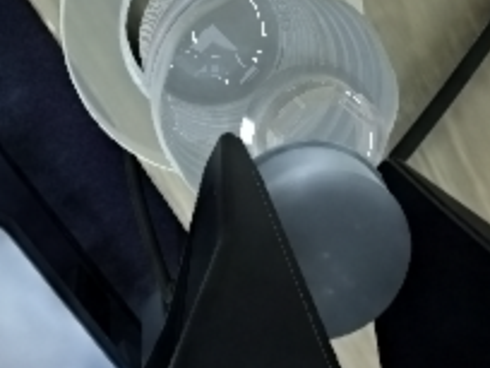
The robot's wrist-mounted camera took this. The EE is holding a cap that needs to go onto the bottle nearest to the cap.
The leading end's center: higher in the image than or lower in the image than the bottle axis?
Lower
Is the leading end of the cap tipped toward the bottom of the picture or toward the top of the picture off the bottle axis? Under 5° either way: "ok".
ok
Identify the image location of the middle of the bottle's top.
(328,150)
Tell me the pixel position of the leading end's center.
(304,224)
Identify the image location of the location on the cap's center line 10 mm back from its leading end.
(322,253)
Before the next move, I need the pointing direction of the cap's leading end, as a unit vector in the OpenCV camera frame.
[-0.18, -0.19, 0.97]
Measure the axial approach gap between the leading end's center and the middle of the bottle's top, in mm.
23.1
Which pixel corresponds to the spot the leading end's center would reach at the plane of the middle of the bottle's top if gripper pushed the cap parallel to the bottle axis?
(273,178)
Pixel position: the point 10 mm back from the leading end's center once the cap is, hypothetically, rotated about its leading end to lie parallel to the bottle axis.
(322,251)
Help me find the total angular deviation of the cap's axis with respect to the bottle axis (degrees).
2
